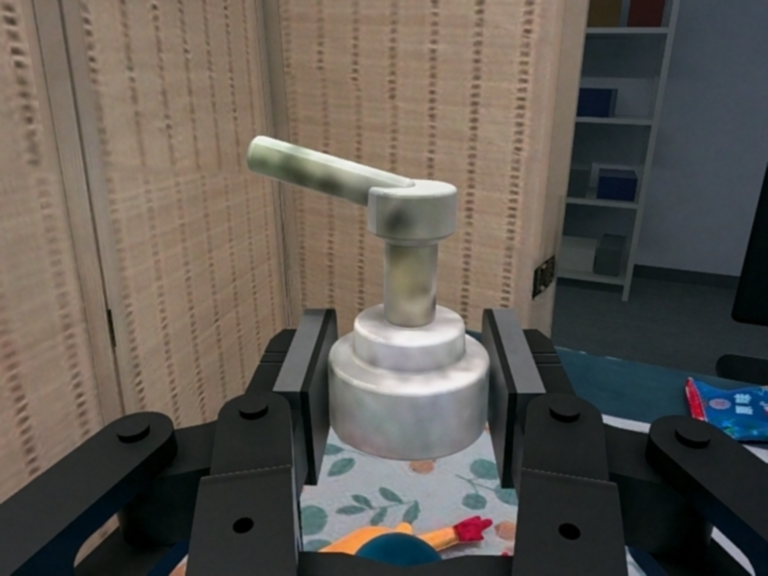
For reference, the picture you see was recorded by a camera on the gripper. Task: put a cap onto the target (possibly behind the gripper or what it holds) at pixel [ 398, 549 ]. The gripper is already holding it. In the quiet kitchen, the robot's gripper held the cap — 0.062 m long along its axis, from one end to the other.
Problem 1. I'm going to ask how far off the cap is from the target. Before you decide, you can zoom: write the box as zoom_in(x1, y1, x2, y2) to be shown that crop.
zoom_in(230, 166, 640, 576)
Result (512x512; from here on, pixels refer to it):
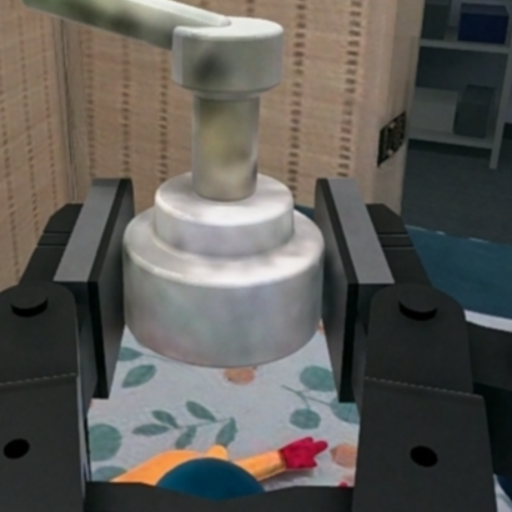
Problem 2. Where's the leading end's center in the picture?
[221, 312]
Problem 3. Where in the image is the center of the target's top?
[210, 478]
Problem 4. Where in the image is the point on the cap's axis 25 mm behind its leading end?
[224, 186]
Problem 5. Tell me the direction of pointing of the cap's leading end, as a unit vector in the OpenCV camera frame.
[-0.01, 0.94, 0.33]
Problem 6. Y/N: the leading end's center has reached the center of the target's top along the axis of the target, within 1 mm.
No
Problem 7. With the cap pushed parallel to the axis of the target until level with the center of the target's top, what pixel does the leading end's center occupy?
[213, 484]
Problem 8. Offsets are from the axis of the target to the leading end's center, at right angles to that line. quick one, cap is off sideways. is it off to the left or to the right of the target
to the right
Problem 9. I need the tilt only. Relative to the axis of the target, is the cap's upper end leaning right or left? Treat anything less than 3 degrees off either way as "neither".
neither
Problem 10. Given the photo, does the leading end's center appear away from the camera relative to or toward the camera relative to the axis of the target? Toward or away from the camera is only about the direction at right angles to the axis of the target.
Toward
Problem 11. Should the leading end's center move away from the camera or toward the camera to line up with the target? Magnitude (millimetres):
2 mm away
